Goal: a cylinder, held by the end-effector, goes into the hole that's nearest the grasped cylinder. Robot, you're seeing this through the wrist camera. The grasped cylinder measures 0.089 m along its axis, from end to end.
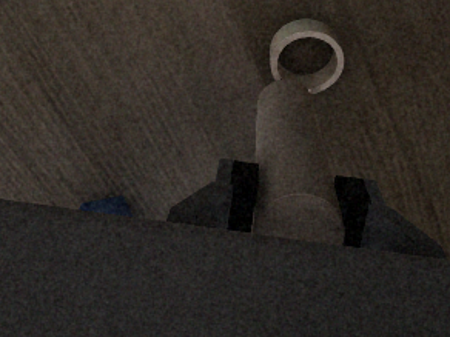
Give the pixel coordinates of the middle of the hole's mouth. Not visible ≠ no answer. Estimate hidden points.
(307, 63)

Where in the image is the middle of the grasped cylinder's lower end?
(285, 104)

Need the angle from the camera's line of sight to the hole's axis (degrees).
33°

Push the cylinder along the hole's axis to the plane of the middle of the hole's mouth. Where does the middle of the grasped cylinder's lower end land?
(283, 89)

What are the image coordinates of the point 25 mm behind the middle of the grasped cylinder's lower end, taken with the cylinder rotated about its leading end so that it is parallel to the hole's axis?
(288, 138)

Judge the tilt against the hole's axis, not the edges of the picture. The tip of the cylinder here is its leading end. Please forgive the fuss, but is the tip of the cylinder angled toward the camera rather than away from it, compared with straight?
No

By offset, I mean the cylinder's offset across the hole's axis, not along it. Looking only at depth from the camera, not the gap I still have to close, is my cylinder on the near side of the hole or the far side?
It's on the far side.
